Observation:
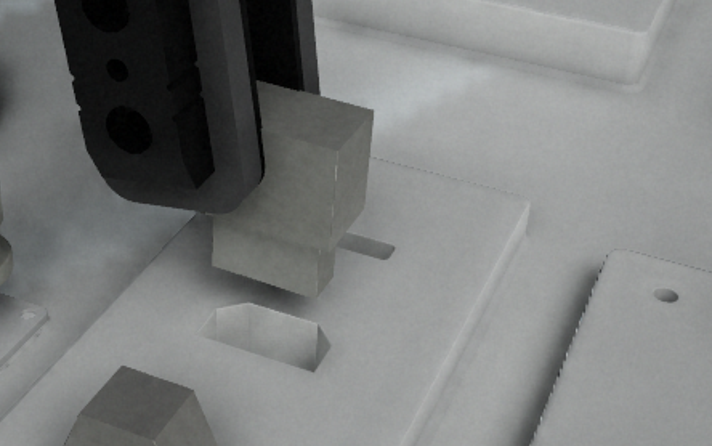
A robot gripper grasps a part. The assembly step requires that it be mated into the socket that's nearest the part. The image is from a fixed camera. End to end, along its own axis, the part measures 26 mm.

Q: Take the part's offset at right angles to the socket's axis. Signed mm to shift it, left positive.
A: 0.6 mm

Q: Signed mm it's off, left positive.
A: -0.6 mm

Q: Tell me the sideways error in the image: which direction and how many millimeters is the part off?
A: Right, 0.6 mm

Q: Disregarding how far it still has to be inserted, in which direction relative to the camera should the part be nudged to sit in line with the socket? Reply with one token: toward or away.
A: toward

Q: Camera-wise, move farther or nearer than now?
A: Nearer

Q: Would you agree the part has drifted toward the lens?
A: No
